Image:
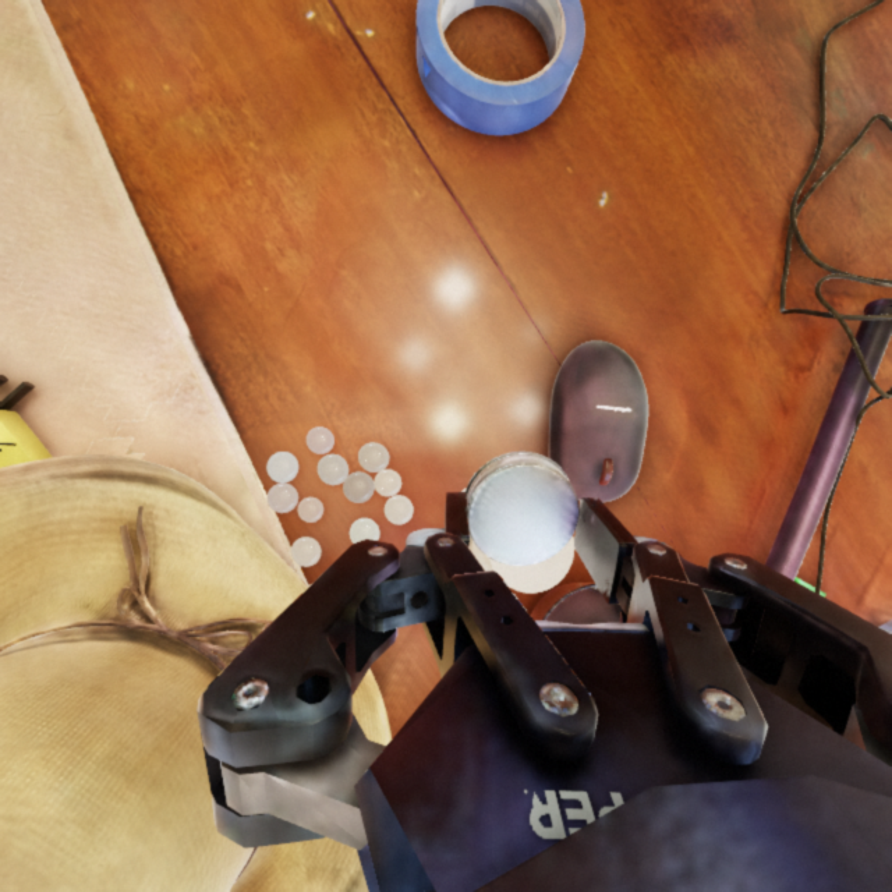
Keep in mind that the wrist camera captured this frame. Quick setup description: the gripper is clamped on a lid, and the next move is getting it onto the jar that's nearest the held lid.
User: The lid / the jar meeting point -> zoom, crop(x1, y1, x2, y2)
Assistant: crop(400, 320, 720, 640)
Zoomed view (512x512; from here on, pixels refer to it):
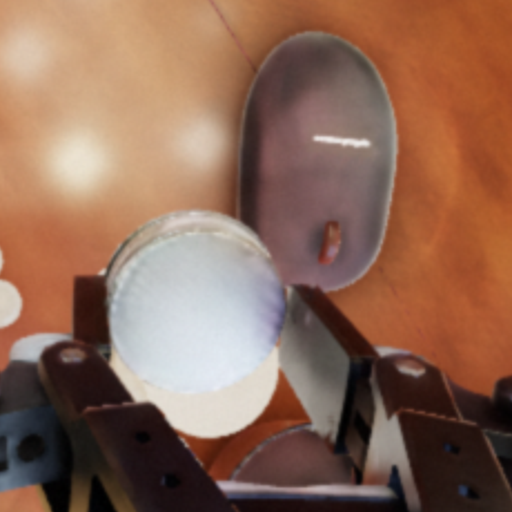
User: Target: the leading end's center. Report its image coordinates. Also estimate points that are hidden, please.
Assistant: (188, 294)
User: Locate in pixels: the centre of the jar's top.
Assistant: (210, 365)
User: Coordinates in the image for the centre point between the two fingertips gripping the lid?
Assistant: (189, 311)
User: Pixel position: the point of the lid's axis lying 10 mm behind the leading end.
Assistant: (195, 312)
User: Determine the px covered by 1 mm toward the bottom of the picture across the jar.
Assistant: 3.8
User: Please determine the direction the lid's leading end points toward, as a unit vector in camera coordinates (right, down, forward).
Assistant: [-0.02, -0.31, 0.95]
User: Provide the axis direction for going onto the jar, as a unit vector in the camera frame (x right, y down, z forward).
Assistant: [-0.08, 0.03, 1.00]
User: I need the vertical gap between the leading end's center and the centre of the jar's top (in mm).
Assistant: 13.6 mm
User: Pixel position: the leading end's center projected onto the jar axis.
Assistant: (225, 377)
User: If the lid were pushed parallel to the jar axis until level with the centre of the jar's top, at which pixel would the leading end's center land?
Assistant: (176, 288)
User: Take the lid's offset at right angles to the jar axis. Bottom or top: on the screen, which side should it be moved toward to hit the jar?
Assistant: bottom
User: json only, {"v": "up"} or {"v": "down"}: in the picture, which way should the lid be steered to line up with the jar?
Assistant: {"v": "down"}
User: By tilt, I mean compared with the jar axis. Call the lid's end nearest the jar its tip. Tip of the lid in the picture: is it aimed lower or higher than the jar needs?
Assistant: higher
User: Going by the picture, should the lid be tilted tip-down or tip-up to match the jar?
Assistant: tip-down
